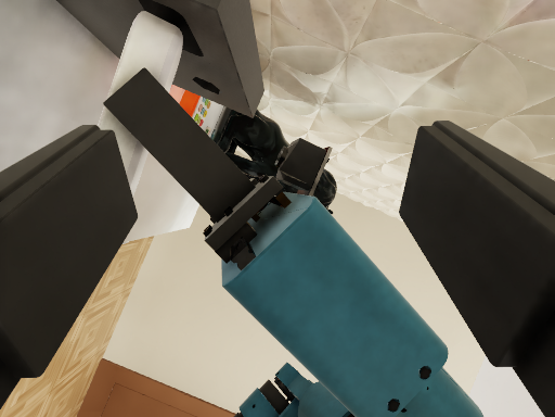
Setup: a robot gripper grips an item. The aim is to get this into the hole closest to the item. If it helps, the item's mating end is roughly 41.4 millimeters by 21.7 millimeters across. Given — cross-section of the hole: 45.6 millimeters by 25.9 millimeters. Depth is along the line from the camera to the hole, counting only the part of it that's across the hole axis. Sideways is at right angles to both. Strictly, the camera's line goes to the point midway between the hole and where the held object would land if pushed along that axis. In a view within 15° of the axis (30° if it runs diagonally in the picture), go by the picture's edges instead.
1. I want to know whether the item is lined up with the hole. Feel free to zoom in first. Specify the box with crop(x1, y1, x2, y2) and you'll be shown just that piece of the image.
crop(80, 0, 310, 230)
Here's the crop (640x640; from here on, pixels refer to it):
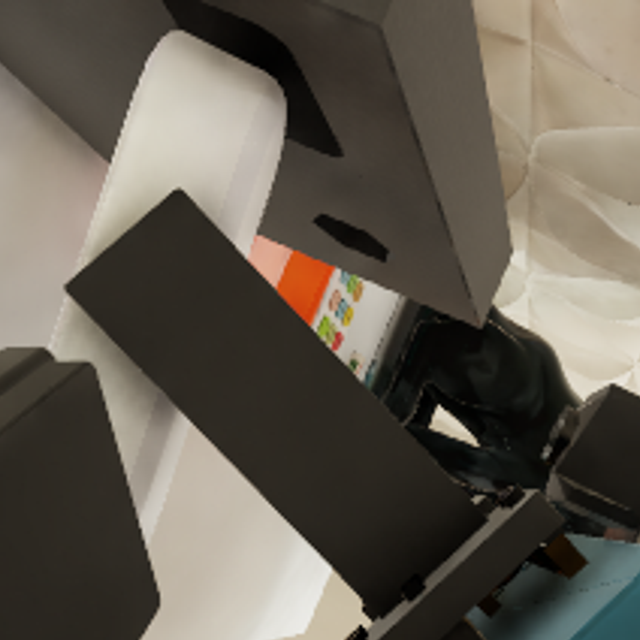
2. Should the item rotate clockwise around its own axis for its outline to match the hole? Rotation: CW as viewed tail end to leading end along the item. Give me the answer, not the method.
No
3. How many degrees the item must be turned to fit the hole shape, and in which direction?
20.0° counterclockwise
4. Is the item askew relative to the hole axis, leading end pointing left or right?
Left
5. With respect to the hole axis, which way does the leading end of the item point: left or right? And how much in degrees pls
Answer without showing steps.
Left, 3.8°
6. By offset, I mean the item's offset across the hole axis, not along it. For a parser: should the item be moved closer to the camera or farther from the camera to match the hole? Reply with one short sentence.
It should be moved farther from the camera.
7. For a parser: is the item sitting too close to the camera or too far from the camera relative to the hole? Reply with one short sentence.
It is too close to the camera.
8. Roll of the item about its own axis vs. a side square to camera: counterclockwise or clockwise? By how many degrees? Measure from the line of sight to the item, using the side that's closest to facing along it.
Counterclockwise, 8.6°
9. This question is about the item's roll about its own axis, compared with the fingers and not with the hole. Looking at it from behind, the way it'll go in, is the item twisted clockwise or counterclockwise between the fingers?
clockwise
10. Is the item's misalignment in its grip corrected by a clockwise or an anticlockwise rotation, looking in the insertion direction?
Anticlockwise
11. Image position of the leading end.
[233, 71]
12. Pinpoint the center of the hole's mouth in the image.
[258, 82]
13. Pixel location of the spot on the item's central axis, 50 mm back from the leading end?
[144, 333]
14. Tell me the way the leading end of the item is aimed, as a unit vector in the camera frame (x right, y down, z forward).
[0.33, -0.94, -0.03]
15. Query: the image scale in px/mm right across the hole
6.0
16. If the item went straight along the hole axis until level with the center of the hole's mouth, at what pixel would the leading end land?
[240, 56]
